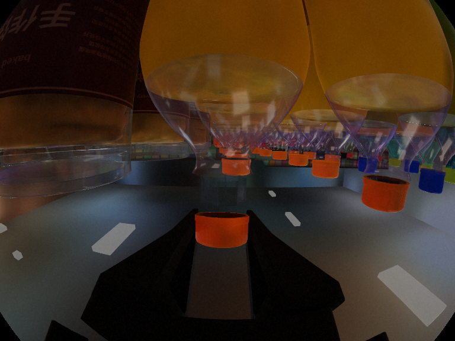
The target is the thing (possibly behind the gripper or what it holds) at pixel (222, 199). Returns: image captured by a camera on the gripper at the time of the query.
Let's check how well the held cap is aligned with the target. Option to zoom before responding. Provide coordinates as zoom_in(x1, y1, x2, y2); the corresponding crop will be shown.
zoom_in(170, 170, 270, 270)
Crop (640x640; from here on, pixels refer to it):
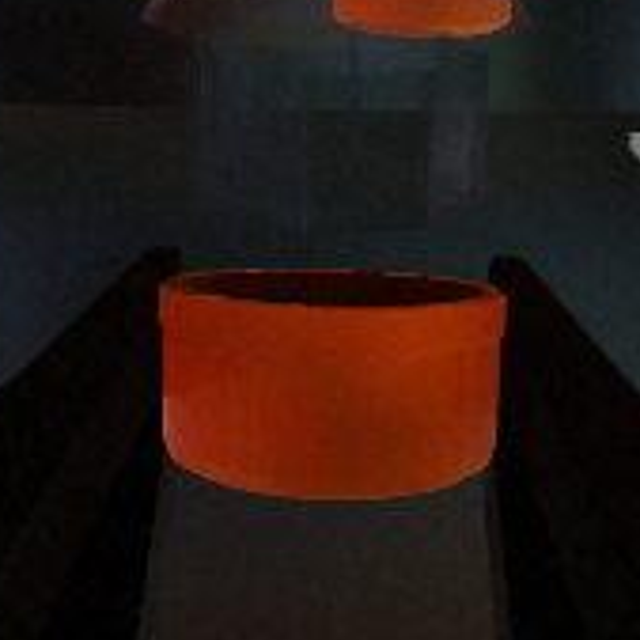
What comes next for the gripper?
Swing the held cap's back end 16° away from the camera, pivoting on its leading end. Then slide it straight on.
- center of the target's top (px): [333, 187]
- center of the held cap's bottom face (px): [333, 286]
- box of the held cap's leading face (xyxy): [158, 269, 508, 309]
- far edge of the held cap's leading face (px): [332, 270]
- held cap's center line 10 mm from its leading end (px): [330, 394]
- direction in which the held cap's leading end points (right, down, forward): [0.03, -0.99, 0.13]
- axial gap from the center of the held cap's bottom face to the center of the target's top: 9.6 mm
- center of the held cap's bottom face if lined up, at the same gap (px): [332, 288]
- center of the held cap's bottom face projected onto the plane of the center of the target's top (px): [334, 186]
